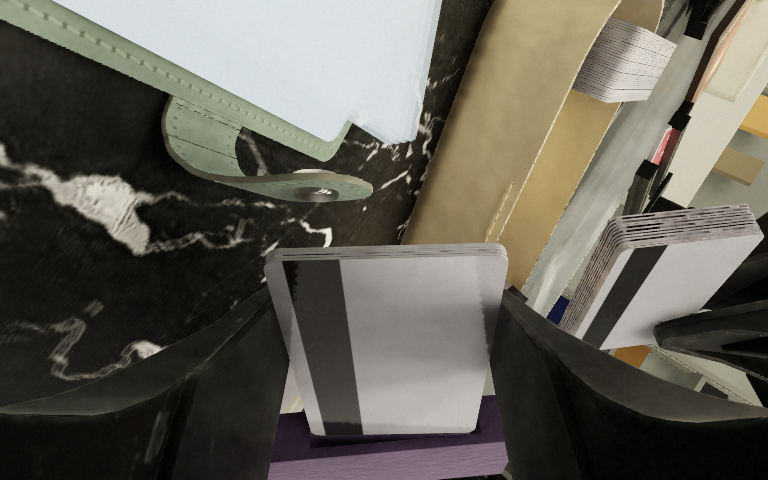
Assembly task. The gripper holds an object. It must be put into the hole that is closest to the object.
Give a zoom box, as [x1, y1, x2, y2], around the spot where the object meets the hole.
[200, 140, 540, 480]
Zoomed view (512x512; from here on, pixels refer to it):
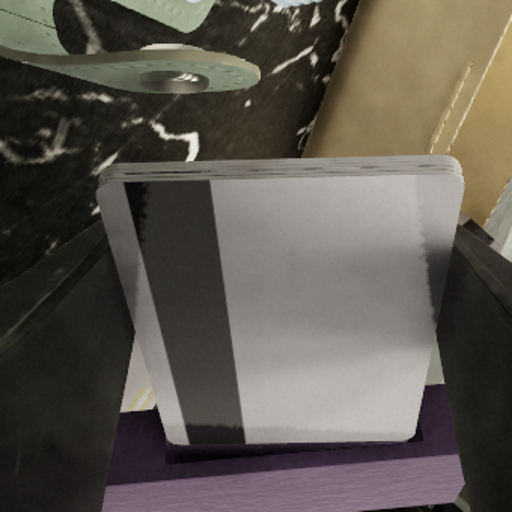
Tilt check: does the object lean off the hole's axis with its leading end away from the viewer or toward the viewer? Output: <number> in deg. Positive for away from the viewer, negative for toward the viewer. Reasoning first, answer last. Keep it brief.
If it were straight, the object would be seen about 18° from end-on
It's seen about 25° from end-on
Its tail end leans 25 - 18 = 7° away from the viewer, so its leading end points toward the viewer
Answer: -7
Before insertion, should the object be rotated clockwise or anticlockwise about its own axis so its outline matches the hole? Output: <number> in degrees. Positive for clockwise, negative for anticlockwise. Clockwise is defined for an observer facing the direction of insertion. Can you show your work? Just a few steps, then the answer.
Across its leading end, its midline runs from [172, 436] to [410, 432]
Matched to the hole, that would run from [172, 444] to [408, 424]
So it's rolled about 4° clockwise
Answer: -4
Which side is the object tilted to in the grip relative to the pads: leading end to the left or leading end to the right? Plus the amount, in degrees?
0 degrees
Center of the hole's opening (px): [293, 436]
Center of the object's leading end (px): [291, 434]
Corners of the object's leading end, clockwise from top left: [173, 428], [408, 423], [410, 440], [171, 445]
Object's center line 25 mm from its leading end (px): [288, 377]
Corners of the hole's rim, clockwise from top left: [165, 431], [417, 408], [424, 441], [165, 464]
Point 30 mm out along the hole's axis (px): [291, 386]
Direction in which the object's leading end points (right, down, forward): [0.03, 0.71, 0.71]
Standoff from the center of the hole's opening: 1.5 mm
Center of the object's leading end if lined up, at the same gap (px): [293, 433]
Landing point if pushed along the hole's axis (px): [291, 436]
